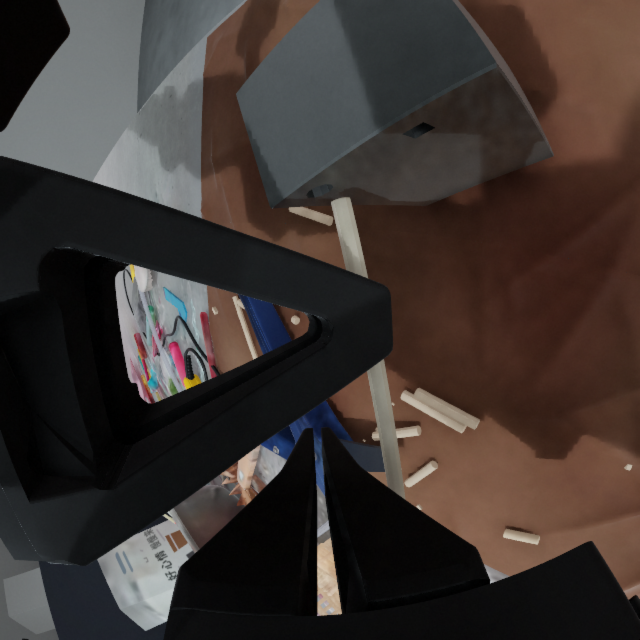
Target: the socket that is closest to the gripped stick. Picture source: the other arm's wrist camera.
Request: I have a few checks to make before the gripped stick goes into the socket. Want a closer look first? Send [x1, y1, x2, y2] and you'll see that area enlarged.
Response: [270, 180, 400, 310]
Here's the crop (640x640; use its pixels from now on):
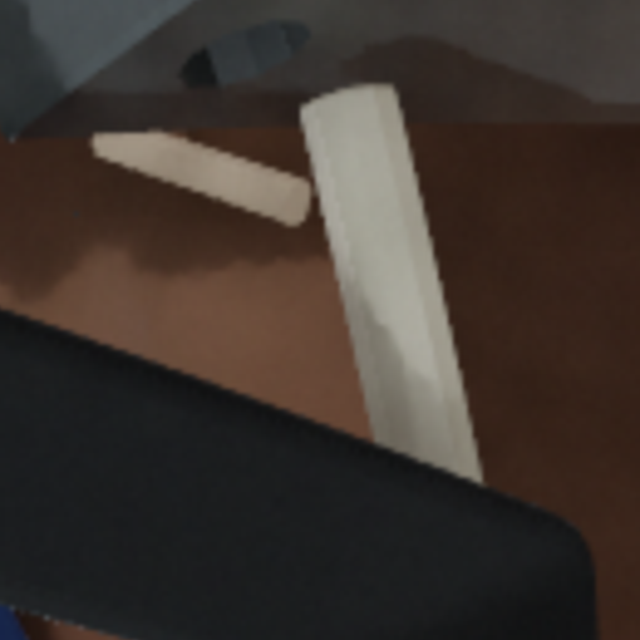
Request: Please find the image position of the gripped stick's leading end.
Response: (346, 96)
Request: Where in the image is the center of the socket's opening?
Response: (244, 55)
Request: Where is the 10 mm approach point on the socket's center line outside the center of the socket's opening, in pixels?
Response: (318, 275)
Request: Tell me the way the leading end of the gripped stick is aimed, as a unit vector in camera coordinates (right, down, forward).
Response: [-0.22, -0.96, -0.18]
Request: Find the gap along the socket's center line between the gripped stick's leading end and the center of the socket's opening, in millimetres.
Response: 2.5 mm
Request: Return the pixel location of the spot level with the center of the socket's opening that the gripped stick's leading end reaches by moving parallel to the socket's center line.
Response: (327, 43)
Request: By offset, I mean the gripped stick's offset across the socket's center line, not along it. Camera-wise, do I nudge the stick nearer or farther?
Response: nearer
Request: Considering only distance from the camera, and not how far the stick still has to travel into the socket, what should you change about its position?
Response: Move it closer to the camera
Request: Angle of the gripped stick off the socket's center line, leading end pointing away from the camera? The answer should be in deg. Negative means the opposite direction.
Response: -6
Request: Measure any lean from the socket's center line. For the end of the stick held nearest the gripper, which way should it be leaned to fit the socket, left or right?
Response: right
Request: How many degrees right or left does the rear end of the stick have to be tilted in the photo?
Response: 6° right.
